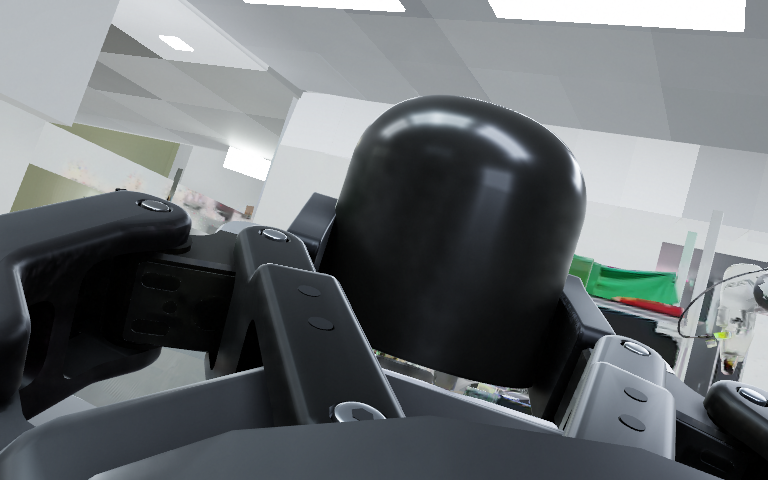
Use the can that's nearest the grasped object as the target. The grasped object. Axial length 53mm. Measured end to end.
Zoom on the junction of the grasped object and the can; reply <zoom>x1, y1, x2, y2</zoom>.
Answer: <zoom>280, 50, 670, 440</zoom>
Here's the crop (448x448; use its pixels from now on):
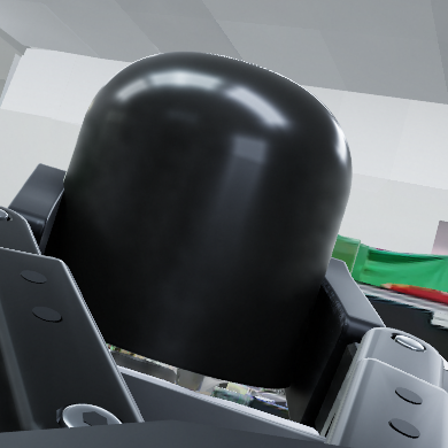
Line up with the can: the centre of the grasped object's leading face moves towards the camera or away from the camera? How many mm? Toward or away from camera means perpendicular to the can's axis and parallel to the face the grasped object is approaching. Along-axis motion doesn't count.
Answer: Unclear from this view: probably between 19 mm towards and 7 mm away. A closer look or another angle would help.
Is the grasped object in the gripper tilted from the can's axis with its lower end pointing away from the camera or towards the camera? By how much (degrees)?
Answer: 8° away
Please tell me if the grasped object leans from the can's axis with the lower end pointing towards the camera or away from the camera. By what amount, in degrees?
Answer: 8° away
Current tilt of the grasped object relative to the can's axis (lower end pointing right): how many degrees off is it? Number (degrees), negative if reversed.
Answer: -1
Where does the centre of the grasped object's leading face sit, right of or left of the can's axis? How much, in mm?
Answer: 3 mm right
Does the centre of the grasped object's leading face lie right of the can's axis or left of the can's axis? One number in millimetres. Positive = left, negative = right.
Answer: -3
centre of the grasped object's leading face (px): [156, 337]
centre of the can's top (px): [136, 358]
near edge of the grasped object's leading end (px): [151, 359]
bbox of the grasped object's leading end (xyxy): [25, 293, 291, 389]
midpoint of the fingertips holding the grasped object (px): [174, 258]
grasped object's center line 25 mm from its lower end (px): [196, 212]
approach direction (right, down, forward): [-0.30, 0.95, -0.12]
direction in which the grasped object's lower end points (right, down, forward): [-0.30, 0.95, 0.01]
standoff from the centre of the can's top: 5 mm
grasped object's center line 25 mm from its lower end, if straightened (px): [194, 213]
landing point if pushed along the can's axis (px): [149, 363]
